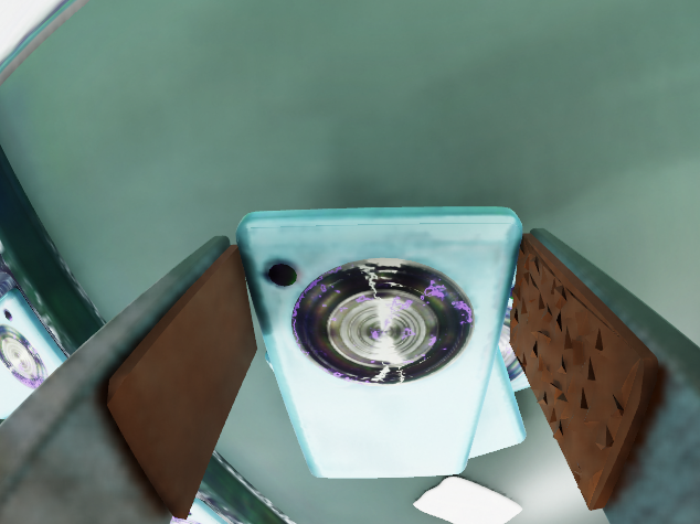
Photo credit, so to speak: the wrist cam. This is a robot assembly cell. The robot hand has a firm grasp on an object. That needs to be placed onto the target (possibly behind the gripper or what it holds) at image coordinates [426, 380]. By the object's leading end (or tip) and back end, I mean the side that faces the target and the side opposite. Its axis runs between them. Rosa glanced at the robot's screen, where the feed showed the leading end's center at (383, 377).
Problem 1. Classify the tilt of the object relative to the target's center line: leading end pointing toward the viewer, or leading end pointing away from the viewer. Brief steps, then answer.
Leading end at (383, 377)
10 mm back along its center line: (384, 408)
If it were straight, that would be at (383, 403)
The difference has a component of 5.5 px away from the viewer
At about 2.76 px/mm, that's 5.5 / 2.76 = 2.0 mm
Its back end leans asin(2.0 / 10) = 12° that way, so its leading end points toward the viewer
=> toward
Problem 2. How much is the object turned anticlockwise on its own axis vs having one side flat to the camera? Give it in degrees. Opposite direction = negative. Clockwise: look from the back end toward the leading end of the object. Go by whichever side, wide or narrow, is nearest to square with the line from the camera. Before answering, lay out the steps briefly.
Across its leading end, its midline runs from (282, 377) to (485, 373)
Square to the camera, that would run from (282, 377) to (484, 374)
So it's rolled about 1° anticlockwise
=> 1
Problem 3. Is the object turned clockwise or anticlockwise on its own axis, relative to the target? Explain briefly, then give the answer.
Across its leading end, its midline runs from (282, 377) to (485, 373)
Matched to the target, that would run from (295, 398) to (483, 350)
So it's rolled about 21° clockwise
=> clockwise
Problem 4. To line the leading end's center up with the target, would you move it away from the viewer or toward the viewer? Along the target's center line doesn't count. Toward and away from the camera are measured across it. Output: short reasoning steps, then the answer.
Leading end at (383, 377), target at (426, 380)
Gap along the axis ≈ 26.5 mm
Pushed straight on, it lands at (384, 323)
Its miss has a component of 59.3 px toward the viewer
Scale that way ≈ 2.33 px/mm
Offset = 59.3 / 2.33 = 25.5 mm
=> away
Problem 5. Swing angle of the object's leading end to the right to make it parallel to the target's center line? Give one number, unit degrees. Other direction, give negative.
1
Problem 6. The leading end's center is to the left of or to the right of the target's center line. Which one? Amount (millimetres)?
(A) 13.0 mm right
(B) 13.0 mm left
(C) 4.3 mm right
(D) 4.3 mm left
B
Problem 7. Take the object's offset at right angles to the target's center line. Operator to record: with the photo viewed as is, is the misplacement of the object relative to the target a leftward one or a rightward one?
Leftward
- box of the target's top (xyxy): [288, 225, 526, 476]
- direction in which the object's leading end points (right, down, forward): [-0.05, -0.62, 0.79]
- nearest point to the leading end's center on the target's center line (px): (432, 436)
